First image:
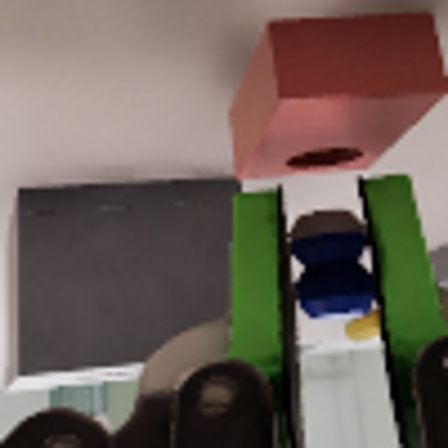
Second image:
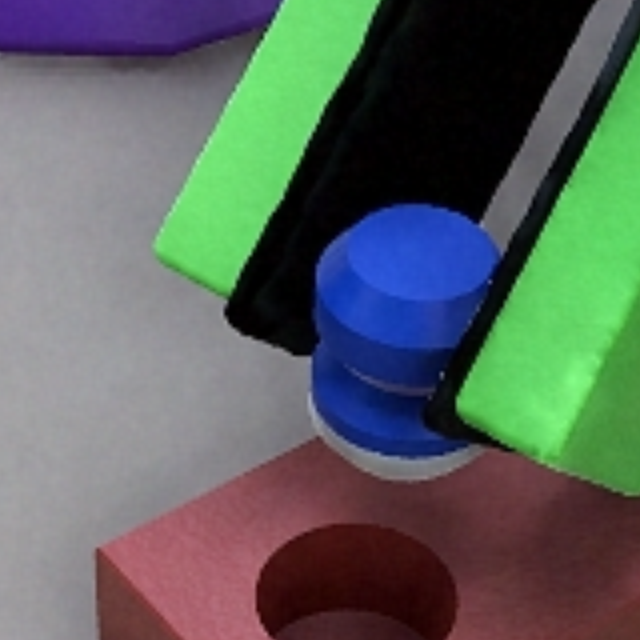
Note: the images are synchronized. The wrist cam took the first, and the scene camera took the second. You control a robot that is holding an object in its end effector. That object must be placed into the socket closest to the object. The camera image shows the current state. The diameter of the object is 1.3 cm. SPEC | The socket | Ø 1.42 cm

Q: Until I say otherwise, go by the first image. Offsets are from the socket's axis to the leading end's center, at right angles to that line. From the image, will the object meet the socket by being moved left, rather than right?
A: No
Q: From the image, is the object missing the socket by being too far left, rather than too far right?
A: Yes
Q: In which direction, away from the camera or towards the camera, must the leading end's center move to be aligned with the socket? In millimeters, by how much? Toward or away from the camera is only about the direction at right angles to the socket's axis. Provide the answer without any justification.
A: away, 6.1 mm
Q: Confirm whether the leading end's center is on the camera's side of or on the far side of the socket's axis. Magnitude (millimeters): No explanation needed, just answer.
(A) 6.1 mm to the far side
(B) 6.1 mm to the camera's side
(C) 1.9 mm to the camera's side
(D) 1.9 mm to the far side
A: B
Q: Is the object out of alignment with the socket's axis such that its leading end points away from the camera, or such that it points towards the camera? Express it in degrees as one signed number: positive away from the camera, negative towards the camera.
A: 0.3
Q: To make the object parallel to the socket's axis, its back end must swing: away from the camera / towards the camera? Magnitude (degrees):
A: away, 0.3°
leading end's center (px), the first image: (324, 214)
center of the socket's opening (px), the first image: (324, 158)
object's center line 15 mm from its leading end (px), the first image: (339, 309)
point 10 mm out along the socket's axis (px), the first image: (333, 215)
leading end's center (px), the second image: (403, 432)
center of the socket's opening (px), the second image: (357, 597)
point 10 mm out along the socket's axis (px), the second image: (364, 498)
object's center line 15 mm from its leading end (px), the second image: (419, 263)
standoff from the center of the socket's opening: 10.7 mm
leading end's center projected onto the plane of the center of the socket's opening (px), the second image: (393, 538)
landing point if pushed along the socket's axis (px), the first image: (314, 152)
